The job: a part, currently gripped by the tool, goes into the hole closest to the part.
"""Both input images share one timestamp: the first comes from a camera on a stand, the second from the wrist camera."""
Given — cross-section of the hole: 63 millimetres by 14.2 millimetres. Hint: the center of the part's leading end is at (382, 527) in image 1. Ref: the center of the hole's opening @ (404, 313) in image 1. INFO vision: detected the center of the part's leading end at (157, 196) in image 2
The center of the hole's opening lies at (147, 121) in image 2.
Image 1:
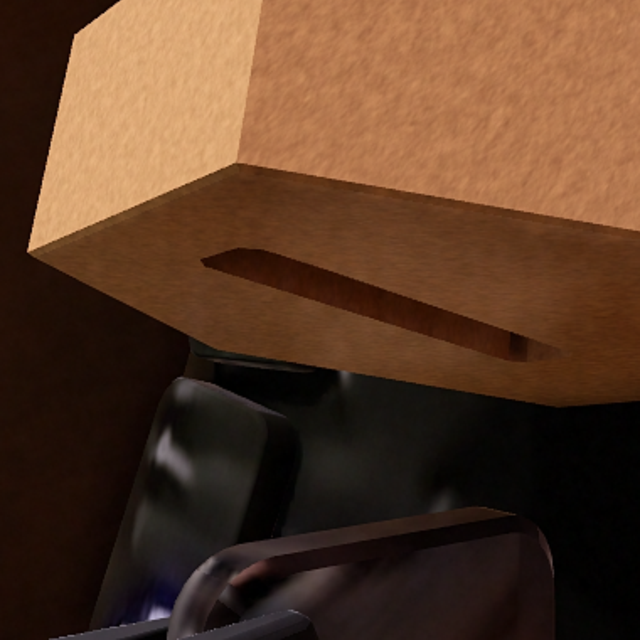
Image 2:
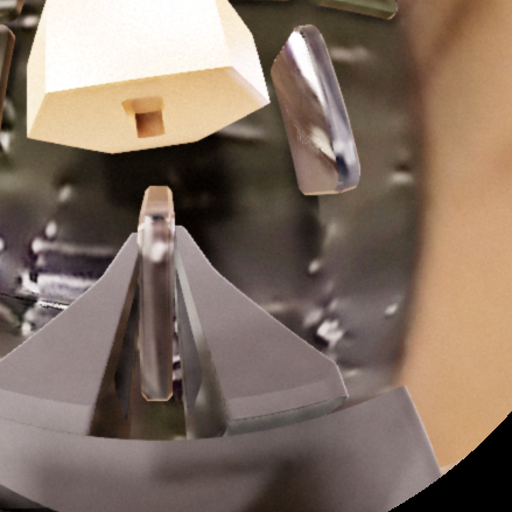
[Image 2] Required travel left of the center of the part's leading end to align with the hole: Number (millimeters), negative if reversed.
-0.2
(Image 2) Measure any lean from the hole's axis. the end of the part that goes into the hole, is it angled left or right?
right
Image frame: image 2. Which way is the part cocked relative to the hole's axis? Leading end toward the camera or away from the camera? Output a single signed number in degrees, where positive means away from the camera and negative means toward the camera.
-14
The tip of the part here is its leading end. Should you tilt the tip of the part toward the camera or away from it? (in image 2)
away
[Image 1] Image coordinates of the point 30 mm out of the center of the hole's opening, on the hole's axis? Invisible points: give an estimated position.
(382, 523)
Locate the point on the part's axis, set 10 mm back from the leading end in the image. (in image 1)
(382, 600)
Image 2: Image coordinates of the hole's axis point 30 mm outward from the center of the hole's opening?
(158, 194)
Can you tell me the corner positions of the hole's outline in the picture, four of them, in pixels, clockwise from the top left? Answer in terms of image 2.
(120, 100), (164, 94), (165, 134), (137, 138)
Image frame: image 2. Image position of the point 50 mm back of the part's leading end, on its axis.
(158, 303)
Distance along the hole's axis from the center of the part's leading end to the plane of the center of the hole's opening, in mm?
30.5 mm
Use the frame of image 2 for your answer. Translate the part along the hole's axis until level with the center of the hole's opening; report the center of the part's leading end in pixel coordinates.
(147, 122)
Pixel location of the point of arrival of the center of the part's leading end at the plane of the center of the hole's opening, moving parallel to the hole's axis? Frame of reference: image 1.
(405, 314)
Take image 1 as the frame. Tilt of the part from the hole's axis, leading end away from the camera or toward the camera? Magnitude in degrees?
Toward, 15°
